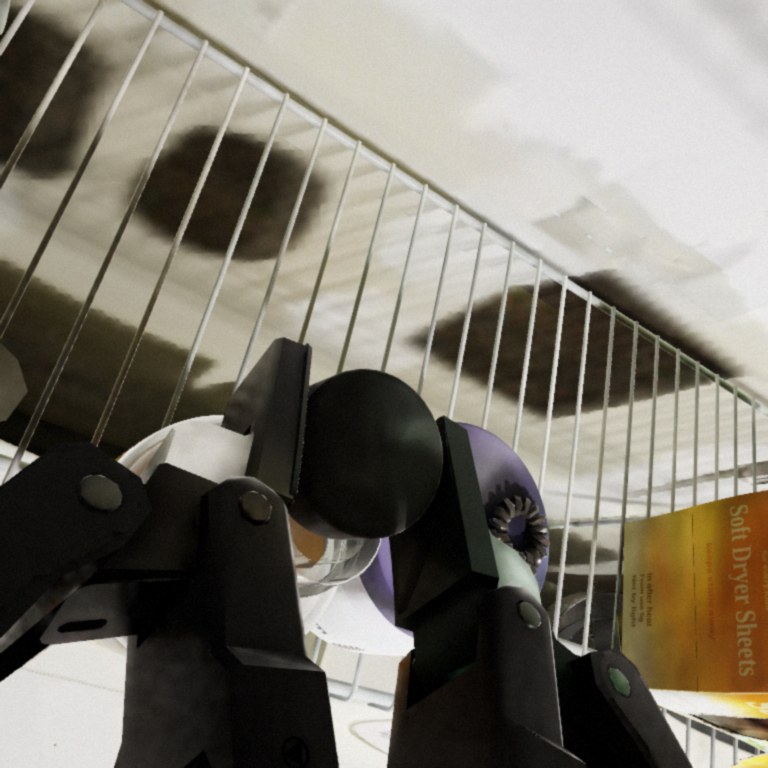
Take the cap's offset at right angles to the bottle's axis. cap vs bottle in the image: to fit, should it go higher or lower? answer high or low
low

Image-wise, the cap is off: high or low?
High

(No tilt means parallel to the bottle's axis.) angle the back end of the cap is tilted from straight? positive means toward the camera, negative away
+4°

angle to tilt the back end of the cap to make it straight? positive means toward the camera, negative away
-4°

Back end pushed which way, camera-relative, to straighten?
Away from the camera.

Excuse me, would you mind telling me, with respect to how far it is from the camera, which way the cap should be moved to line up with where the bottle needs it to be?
Farther from the camera

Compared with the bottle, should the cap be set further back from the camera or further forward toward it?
Further back

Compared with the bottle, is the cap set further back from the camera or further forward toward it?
Further forward

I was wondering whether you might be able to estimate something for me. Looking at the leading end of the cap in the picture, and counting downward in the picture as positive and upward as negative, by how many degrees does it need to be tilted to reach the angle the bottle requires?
+2°

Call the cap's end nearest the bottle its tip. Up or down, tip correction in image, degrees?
Down 2°

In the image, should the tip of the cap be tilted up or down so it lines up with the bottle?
down
